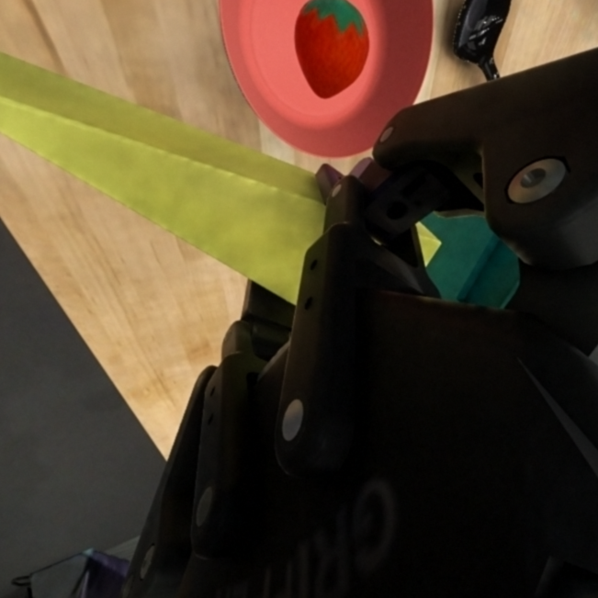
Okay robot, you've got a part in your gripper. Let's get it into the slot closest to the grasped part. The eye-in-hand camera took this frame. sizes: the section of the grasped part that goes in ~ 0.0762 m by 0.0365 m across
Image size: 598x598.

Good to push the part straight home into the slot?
No. Swing the part's rear end 4 degrees toward the bottom of the picture, pivoting on its leading end. Turn it 6 degrees anticlockwise, as seen from its rear end. Shift the part 10.3 mm toward the top of the picture and 9.6 mm further from the camera. Then push it straight in.
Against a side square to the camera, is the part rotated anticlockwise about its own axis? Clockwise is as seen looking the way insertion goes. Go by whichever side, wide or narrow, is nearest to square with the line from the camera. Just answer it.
No
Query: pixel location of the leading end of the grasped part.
(387, 280)
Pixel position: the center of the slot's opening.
(494, 274)
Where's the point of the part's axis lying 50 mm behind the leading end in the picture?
(306, 268)
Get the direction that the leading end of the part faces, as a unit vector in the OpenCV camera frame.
[0.85, 0.14, 0.51]
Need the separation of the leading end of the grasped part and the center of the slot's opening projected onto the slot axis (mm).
116.0 mm
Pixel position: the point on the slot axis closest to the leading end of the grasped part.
(379, 262)
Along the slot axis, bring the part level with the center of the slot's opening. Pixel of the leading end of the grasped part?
(504, 287)
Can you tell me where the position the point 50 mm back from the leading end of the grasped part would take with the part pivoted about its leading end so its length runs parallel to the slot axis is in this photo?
(305, 275)
